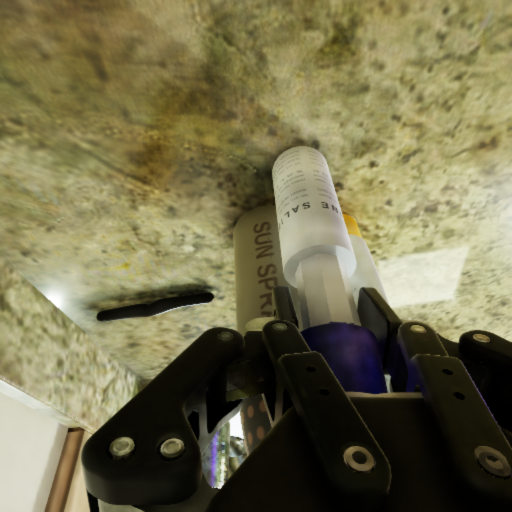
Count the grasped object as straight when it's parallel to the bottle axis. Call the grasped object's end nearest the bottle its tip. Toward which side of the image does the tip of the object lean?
Right
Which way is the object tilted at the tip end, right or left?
Right
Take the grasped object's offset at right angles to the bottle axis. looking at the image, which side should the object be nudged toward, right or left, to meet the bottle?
right
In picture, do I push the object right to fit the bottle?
Yes
